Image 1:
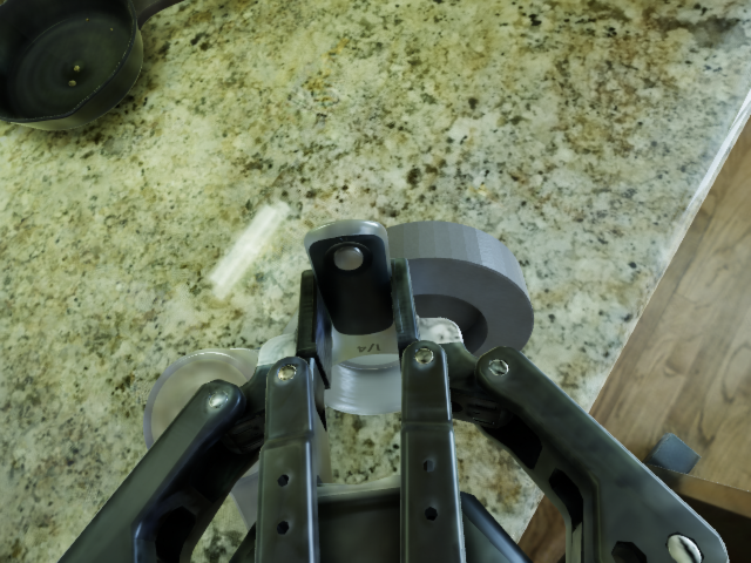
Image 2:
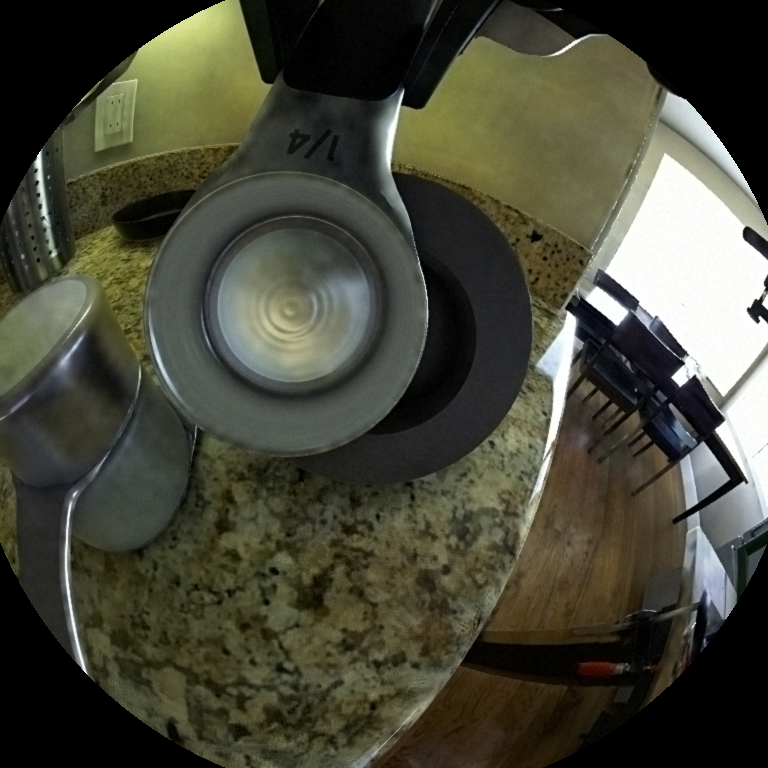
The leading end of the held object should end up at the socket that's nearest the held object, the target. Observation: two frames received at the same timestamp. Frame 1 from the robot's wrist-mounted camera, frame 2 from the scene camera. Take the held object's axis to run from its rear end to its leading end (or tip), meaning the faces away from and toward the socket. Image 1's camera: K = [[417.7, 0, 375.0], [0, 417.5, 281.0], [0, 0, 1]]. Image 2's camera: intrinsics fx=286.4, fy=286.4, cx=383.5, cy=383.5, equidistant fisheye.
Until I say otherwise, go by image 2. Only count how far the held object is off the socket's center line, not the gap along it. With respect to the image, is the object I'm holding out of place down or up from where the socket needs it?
up
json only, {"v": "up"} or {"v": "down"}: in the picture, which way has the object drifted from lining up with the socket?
{"v": "up"}
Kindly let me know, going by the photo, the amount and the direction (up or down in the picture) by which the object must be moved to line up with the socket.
Down, 12.4 mm
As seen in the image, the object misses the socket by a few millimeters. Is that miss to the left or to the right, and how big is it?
To the left, 24.2 mm
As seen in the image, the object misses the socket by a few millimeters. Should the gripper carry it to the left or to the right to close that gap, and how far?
To the right, 24.2 mm
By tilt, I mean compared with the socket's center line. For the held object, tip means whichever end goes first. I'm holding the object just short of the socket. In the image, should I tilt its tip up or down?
Down
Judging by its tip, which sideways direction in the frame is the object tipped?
Left
